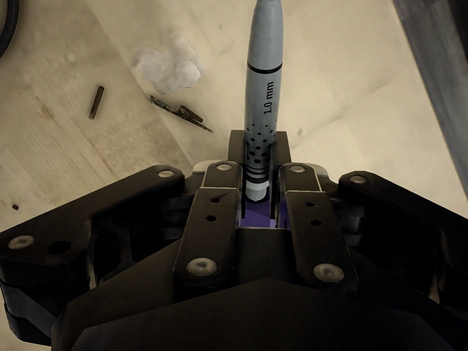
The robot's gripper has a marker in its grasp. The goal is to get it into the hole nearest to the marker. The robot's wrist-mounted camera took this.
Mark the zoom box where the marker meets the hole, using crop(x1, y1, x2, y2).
crop(180, 120, 340, 280)
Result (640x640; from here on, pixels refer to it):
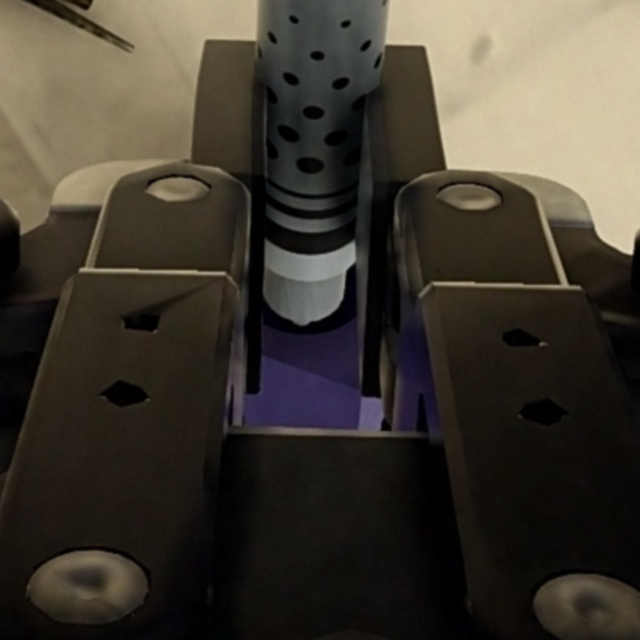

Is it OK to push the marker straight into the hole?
No. Tilt the marker's tail end 11° farther from the camera, pivoting on its leading end. Shift the marker 7.7 mm farther from the camera. Then guide it straight in.

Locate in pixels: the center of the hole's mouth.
(302, 288)

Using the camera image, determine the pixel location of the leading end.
(301, 320)

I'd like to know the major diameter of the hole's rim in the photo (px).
127

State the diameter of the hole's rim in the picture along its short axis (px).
88

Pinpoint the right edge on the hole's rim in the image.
(366, 293)

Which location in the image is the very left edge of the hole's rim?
(238, 284)

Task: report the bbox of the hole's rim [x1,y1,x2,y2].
[238, 245, 366, 334]

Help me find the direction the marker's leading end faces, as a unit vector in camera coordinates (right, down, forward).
[0.00, 0.61, 0.79]

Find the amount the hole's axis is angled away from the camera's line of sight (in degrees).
46

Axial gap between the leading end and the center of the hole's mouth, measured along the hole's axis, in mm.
2.3 mm

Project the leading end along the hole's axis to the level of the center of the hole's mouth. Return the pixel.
(300, 333)
